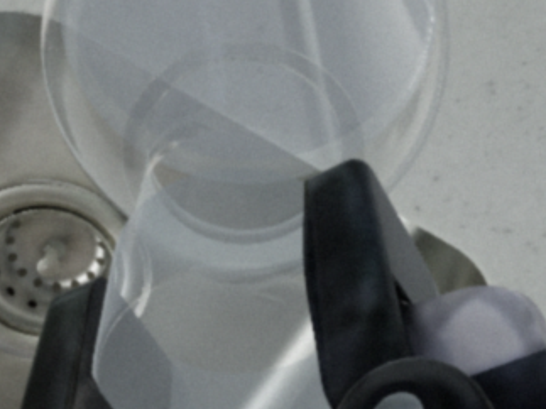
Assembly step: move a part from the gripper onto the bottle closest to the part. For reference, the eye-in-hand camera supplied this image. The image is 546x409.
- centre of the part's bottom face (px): (239, 275)
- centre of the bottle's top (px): (244, 161)
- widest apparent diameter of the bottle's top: 245 px
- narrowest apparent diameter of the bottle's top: 221 px
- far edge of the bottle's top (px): (239, 268)
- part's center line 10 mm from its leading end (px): (237, 331)
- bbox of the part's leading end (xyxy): [111, 167, 364, 373]
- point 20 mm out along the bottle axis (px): (241, 233)
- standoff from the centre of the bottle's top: 23.2 mm
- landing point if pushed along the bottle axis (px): (242, 186)
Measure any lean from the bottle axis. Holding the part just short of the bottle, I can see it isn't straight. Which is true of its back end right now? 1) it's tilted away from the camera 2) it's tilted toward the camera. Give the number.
1
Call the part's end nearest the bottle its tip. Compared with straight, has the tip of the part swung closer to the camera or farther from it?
closer
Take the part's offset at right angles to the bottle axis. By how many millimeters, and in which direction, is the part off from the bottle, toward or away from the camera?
3.8 mm away from the camera
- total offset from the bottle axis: 3.8 mm
